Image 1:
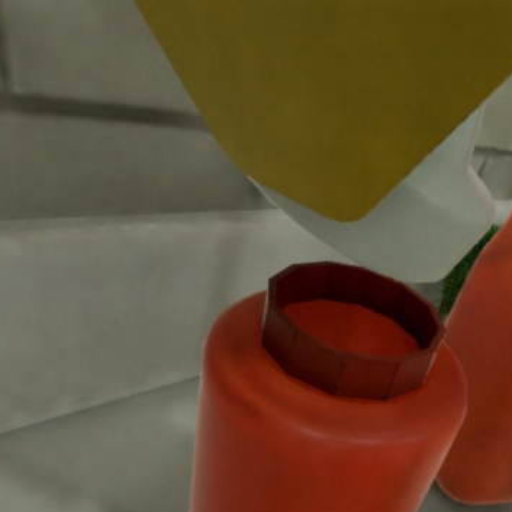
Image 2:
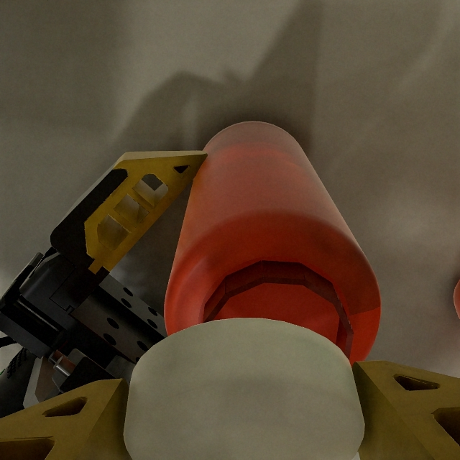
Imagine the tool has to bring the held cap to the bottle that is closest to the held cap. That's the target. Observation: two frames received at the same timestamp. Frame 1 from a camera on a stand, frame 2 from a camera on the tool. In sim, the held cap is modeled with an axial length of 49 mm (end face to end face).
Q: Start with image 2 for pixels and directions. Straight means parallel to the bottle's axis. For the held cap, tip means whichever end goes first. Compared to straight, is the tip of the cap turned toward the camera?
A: Yes
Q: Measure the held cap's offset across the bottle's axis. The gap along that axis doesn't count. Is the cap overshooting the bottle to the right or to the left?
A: left
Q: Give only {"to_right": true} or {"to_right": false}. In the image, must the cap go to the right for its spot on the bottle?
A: {"to_right": true}
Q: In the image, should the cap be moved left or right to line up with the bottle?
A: Right
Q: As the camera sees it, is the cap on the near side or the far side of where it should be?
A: the near side
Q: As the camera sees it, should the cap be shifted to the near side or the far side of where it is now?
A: the far side
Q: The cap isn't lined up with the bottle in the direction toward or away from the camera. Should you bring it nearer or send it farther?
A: Farther
